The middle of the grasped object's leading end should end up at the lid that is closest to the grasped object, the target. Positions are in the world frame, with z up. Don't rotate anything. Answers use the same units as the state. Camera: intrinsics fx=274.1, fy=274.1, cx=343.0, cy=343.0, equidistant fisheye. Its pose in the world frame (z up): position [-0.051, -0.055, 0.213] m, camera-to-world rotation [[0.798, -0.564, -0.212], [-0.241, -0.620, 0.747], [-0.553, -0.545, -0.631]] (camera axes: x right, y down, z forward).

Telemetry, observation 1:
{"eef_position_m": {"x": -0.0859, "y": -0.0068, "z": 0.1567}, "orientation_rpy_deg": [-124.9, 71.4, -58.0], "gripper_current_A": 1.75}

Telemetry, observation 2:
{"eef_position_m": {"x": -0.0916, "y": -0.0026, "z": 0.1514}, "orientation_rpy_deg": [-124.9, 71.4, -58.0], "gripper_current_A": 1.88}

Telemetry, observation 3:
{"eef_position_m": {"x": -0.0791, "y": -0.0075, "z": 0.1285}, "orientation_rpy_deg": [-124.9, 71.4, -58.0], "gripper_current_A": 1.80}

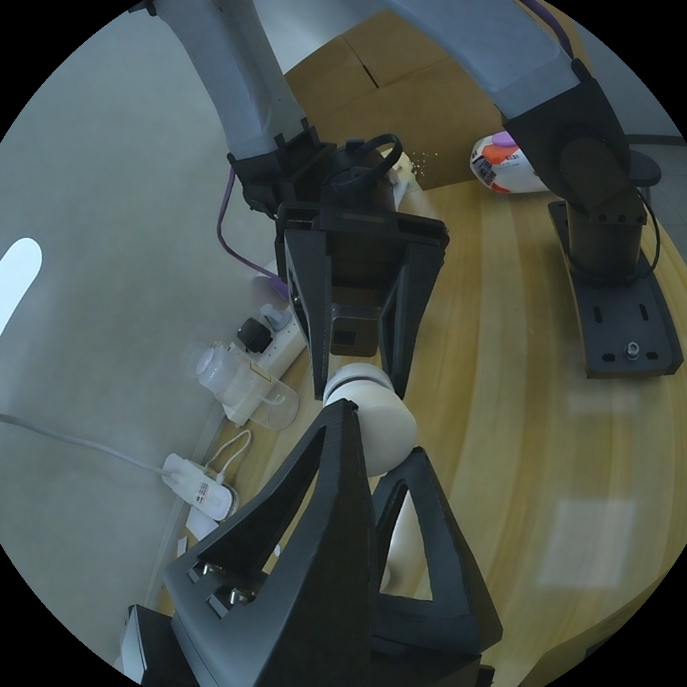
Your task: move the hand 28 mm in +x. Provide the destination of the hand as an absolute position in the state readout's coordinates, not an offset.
{"x": -0.0511, "y": -0.0075, "z": 0.1285}
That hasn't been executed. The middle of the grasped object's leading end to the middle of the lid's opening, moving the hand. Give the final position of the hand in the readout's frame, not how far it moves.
{"x": -0.0799, "y": -0.0006, "z": 0.1217}
